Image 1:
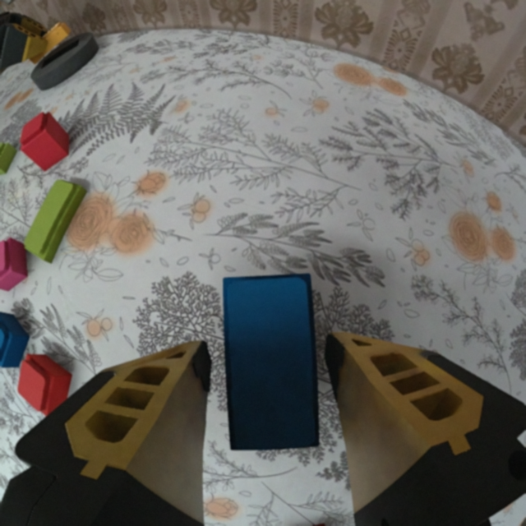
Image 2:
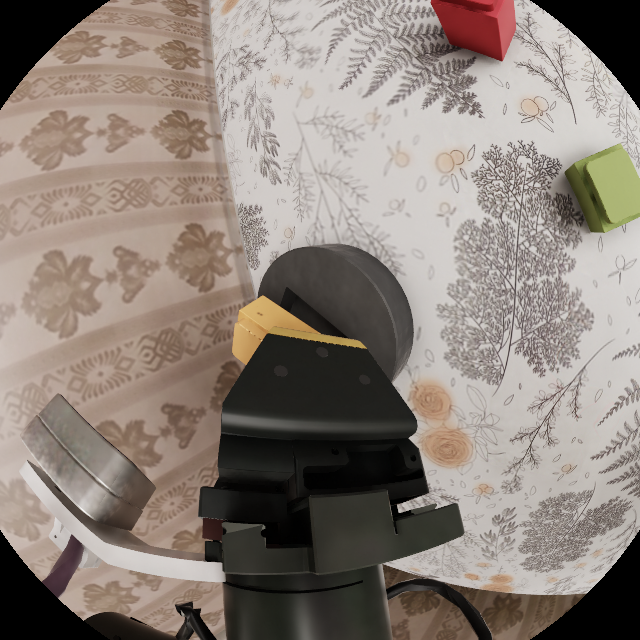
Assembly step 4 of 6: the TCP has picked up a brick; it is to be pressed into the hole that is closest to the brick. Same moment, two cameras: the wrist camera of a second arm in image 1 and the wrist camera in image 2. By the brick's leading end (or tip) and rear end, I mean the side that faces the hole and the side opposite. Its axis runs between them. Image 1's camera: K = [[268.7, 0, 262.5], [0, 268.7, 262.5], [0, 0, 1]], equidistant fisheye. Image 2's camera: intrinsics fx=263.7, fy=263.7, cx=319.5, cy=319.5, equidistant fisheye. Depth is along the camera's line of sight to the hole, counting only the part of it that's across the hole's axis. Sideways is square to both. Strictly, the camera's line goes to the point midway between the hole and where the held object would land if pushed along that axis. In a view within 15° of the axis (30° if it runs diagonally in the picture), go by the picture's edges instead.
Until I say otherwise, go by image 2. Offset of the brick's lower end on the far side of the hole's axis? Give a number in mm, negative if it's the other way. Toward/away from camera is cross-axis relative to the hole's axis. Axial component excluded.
-5
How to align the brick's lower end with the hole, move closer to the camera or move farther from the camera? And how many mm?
5 mm farther
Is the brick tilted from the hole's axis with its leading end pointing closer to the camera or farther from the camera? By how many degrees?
0.4° farther
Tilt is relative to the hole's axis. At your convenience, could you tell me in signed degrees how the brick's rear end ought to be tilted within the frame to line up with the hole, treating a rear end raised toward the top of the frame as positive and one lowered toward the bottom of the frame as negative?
+11.4°
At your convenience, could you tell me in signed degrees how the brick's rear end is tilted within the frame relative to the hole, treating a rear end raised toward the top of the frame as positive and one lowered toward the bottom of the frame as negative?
-11.4°
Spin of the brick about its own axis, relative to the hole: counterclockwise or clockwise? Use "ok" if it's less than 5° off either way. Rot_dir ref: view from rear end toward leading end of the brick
ok
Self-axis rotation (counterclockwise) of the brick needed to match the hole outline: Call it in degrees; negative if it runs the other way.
-0.5
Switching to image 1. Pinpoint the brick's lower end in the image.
(52, 47)
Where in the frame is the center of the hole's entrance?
(60, 53)
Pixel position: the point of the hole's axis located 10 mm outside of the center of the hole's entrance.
(57, 48)
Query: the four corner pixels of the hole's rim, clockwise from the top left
(43, 61), (79, 38), (78, 45), (40, 69)
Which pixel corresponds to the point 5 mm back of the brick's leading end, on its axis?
(50, 44)
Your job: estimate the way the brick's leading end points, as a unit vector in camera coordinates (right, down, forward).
[0.22, 0.26, 0.94]
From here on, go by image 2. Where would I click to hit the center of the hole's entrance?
(314, 336)
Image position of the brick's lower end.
(301, 345)
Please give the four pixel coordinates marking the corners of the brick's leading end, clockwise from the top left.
(262, 294), (360, 359), (338, 392), (254, 333)
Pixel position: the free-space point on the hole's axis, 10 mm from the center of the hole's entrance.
(303, 342)
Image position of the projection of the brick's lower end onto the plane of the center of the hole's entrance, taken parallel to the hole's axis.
(320, 334)
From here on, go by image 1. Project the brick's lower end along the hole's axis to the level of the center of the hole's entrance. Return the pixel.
(57, 55)
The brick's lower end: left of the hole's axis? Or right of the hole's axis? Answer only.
Left
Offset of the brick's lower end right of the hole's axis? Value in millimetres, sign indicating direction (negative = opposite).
-4
